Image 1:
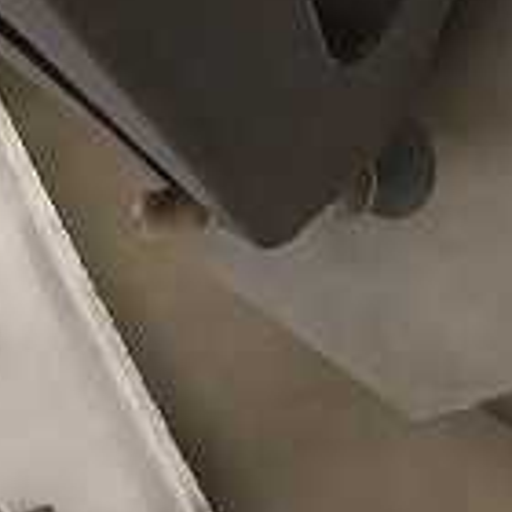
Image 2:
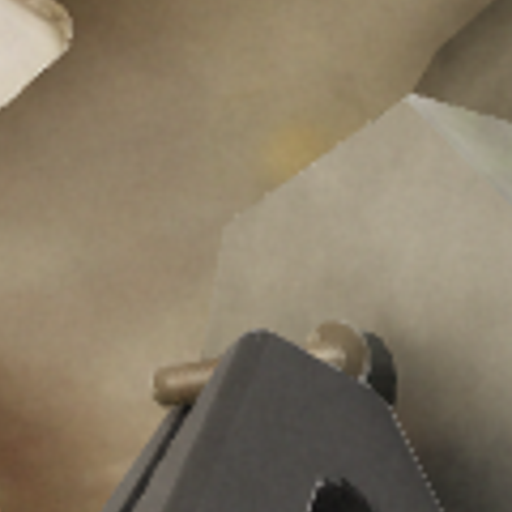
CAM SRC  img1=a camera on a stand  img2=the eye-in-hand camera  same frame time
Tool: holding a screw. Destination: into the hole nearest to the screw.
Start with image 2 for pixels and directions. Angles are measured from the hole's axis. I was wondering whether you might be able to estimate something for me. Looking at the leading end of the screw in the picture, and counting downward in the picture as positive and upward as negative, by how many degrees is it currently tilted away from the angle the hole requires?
-12°
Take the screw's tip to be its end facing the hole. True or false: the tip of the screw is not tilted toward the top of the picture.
False
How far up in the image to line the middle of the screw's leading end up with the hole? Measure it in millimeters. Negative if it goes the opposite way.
-3
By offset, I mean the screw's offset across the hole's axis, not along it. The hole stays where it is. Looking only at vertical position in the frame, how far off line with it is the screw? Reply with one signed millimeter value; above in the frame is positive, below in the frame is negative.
+3 mm
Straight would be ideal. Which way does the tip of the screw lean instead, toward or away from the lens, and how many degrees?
Away from the lens, 13°
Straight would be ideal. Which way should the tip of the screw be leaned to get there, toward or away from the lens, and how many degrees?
Toward the lens, 13°
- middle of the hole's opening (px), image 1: [377, 158]
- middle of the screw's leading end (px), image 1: [347, 181]
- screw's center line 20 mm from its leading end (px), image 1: [187, 208]
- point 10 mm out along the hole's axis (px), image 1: [306, 205]
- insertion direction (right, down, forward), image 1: [0.58, -0.55, 0.60]
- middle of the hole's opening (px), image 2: [354, 390]
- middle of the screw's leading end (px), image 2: [346, 355]
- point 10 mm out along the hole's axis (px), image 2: [265, 377]
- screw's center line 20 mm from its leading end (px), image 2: [193, 382]
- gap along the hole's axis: 1 mm
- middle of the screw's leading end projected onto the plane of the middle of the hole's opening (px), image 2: [358, 357]
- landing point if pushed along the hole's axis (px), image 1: [356, 176]
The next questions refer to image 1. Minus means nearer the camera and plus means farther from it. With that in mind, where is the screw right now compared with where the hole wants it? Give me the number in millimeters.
+3 mm
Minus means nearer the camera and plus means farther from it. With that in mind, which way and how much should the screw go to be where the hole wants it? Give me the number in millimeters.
-3 mm
